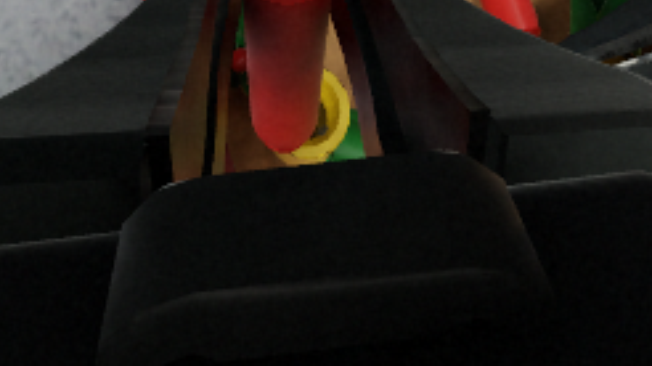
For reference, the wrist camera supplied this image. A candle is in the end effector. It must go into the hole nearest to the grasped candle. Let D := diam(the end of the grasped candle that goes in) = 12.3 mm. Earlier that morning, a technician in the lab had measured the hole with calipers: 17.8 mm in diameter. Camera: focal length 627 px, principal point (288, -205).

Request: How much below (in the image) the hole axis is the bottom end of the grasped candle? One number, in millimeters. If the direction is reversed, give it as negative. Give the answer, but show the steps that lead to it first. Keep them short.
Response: Leading end at (284, 128), hole at (306, 109)
Gap along the axis ≈ 16.6 mm
Pushed straight in, it lands at (284, 137)
Its miss has a component of 28.3 px down in the image
Scale that way ≈ 4.07 px/mm
Offset = 28.3 / 4.07 = 7.0 mm
=> 7.0
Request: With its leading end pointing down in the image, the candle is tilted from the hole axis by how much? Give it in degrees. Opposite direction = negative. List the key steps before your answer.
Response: Leading end at (284, 128)
50 mm back along its center line: (286, 33)
If it were straight, that would be at (285, 90)
The difference has a component of 57.5 px up in the image
At about 5.58 px/mm, that's 57.5 / 5.58 = 10.3 mm
Its rear end leans asin(10.3 / 50) = 12° that way, so its leading end points down in the image
=> 12
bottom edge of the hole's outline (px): (307, 147)
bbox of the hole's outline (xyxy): [273, 73, 340, 147]
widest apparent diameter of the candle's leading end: 52 px
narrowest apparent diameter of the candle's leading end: 48 px
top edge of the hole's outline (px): (306, 73)
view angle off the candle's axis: 19 deg
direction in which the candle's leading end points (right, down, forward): [-0.01, 0.73, 0.68]
